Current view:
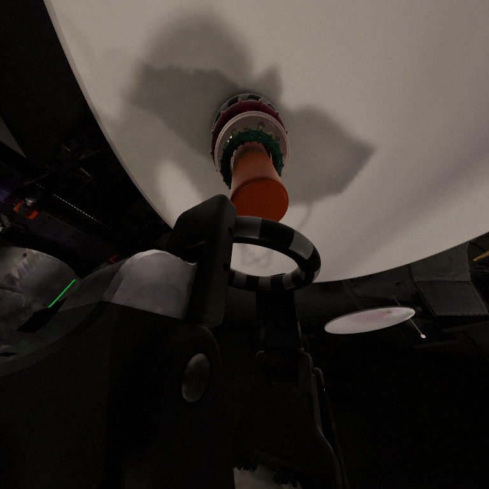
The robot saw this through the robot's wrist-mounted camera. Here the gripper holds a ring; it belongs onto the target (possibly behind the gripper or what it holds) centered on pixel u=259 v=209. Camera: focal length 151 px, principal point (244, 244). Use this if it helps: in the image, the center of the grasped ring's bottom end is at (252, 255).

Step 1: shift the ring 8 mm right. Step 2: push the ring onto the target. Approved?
Not yet. Swing the ring's back end 14° right and 8° closer to the camera, pivoting on its leading end. Then make that move, and slide it straight on.
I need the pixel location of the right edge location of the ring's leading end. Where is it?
(314, 260)
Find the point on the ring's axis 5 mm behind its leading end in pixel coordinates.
(250, 264)
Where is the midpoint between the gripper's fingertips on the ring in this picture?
(250, 247)
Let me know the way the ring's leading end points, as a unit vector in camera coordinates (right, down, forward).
[0.18, -0.82, 0.55]
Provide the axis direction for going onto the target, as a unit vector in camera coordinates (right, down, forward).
[-0.03, -0.72, 0.70]
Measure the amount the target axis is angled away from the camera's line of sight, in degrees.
33
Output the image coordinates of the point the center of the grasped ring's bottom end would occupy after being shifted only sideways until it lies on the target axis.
(267, 254)
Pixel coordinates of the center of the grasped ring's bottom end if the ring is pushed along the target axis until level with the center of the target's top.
(248, 210)
